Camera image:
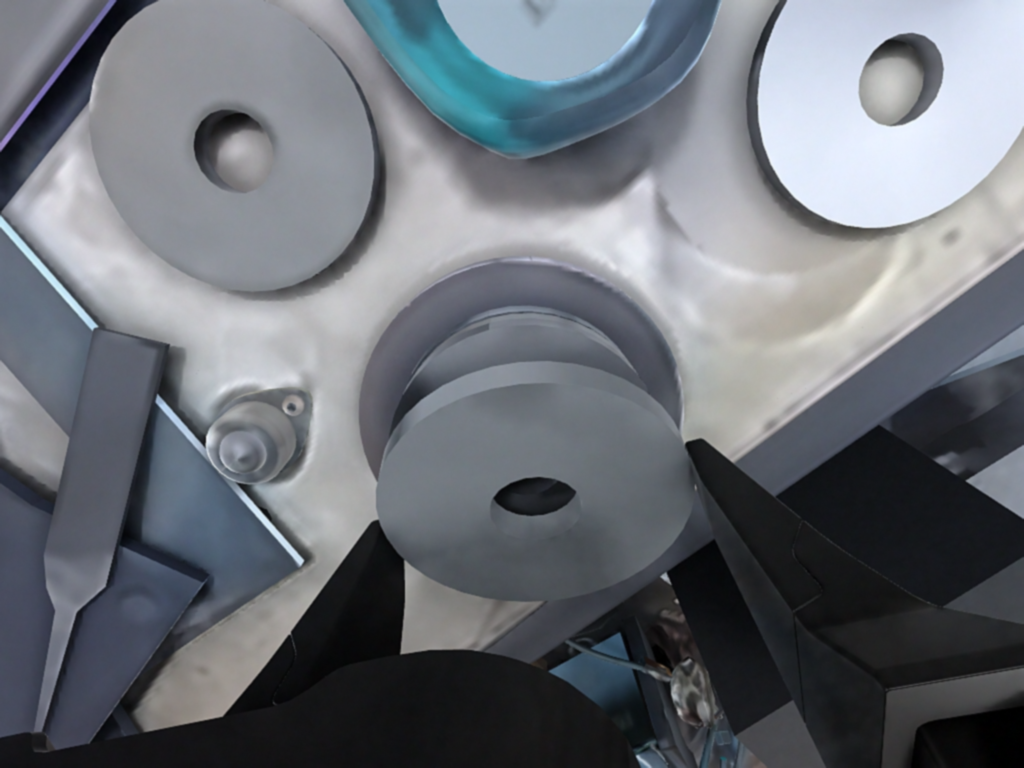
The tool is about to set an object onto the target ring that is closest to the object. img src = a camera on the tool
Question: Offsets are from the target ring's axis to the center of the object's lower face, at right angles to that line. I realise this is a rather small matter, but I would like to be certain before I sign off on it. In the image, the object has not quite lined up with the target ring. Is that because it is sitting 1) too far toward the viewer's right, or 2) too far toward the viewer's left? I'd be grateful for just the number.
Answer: 1

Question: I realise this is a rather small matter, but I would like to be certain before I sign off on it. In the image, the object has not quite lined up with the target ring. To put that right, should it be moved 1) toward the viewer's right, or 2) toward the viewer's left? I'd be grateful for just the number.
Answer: 2

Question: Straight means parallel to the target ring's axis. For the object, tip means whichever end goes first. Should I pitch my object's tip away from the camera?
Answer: Yes.

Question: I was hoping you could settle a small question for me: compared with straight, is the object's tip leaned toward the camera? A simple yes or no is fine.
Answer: Yes

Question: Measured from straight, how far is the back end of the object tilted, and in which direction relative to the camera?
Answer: 17°, away from the camera
